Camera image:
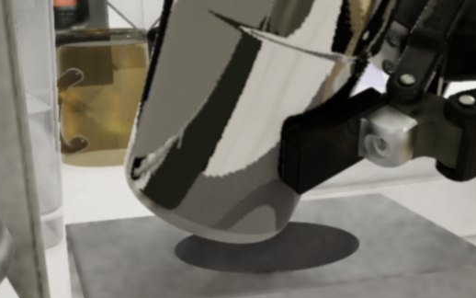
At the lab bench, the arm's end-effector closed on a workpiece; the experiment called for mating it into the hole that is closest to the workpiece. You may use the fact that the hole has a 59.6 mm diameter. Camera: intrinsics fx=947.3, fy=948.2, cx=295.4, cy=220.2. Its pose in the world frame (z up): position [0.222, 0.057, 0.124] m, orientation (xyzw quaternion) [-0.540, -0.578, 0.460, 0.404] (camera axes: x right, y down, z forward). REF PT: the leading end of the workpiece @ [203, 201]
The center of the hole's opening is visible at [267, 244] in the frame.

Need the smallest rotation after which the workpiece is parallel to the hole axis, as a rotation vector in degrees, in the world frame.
[24, -9, 0]
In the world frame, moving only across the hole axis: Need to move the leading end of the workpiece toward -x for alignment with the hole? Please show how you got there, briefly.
Move to the right ≈ 20.2 mm, along [-0.16, 0.99, 0.00]
Move away from the viewer ≈ -14.6 mm, along [-0.99, -0.16, 0.00]
x: 20.2 × -0.16 + -14.6 × -0.99 = 11.2 mm
=> no
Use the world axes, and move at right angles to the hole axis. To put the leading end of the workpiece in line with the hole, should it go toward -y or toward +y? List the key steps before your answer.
Move to the right ≈ 20.2 mm, along [-0.16, 0.99, 0.00]
Move away from the viewer ≈ -14.6 mm, along [-0.99, -0.16, 0.00]
y: 20.2 × 0.99 + -14.6 × -0.16 = 22.3 mm
=> +y
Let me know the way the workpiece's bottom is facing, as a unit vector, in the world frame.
[-0.16, -0.40, -0.90]
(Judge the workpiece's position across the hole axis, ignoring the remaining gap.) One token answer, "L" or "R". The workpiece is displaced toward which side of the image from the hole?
L
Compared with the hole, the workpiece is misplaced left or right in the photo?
Left
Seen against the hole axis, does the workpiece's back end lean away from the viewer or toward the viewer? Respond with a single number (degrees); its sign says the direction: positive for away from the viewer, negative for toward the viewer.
-14
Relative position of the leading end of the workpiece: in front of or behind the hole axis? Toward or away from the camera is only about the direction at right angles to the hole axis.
behind
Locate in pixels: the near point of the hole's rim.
[271, 272]
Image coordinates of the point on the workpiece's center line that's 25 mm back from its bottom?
[227, 136]
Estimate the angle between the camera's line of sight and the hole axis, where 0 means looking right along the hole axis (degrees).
74 deg
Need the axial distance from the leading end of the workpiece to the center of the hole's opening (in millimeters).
11.8 mm
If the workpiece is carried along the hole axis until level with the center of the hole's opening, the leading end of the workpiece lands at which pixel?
[205, 235]
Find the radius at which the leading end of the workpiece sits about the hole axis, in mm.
24.9 mm
